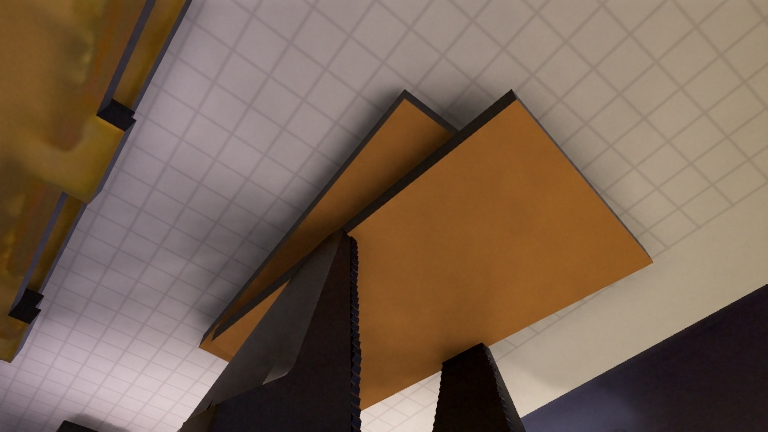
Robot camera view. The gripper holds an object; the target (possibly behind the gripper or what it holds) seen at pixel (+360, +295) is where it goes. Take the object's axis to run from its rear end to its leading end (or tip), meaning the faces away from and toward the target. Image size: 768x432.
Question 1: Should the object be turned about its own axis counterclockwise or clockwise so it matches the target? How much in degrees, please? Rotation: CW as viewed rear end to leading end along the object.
counterclockwise, 8 degrees
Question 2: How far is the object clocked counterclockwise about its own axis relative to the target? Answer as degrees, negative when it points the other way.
-8
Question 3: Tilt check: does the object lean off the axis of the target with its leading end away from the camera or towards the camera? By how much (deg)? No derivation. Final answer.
0 degrees
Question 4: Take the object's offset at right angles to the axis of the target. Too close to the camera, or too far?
Too close.
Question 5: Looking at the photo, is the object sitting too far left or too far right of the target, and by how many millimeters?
Too far right, 7 mm
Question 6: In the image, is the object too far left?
No
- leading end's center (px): [405, 290]
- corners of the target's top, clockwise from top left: [409, 93], [582, 233], [332, 412], [185, 345]
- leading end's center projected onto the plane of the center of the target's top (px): [405, 285]
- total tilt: 0 degrees
